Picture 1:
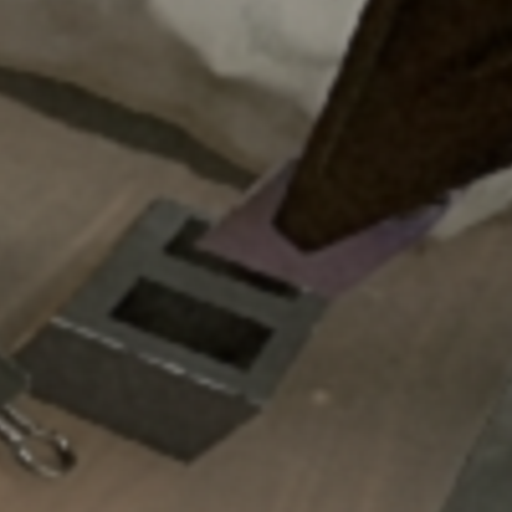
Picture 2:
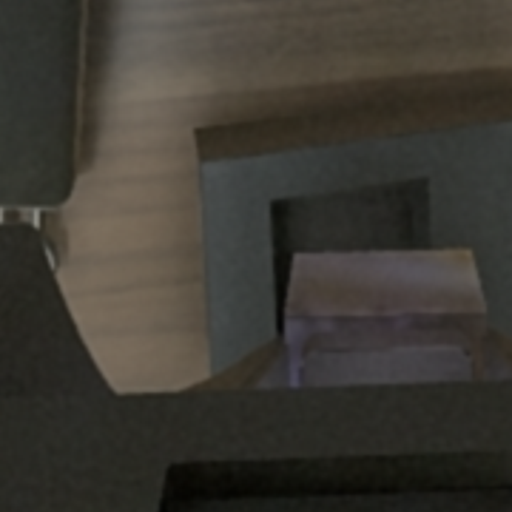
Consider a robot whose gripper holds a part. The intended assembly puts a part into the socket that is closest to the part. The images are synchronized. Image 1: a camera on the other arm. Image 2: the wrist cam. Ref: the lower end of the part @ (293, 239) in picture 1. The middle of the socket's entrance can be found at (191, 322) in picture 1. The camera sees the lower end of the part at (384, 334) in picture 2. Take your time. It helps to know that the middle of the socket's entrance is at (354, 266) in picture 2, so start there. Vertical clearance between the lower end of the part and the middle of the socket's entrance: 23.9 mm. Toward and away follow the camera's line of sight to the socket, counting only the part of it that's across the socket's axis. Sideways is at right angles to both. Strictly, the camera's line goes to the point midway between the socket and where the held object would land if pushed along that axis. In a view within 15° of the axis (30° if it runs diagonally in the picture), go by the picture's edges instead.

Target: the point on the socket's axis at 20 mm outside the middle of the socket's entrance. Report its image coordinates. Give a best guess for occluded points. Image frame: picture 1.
(275, 253)
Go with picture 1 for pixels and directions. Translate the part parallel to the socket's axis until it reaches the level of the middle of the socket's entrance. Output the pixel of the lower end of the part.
(192, 323)
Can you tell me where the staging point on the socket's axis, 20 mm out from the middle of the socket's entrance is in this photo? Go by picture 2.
(379, 320)
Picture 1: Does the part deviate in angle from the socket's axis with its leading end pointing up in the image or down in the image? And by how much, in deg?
Up, 2°
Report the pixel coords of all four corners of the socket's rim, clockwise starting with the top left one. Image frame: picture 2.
(269, 200), (428, 176), (433, 328), (277, 358)
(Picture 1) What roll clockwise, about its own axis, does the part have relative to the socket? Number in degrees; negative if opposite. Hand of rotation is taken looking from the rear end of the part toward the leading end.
1
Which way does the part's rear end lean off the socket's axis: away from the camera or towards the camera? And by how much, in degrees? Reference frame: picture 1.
Towards, 14°
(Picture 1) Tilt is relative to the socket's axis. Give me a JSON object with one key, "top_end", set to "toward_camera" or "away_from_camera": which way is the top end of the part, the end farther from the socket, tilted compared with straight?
{"top_end": "toward_camera"}
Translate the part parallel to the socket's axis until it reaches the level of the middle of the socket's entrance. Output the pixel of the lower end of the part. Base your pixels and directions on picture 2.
(353, 268)
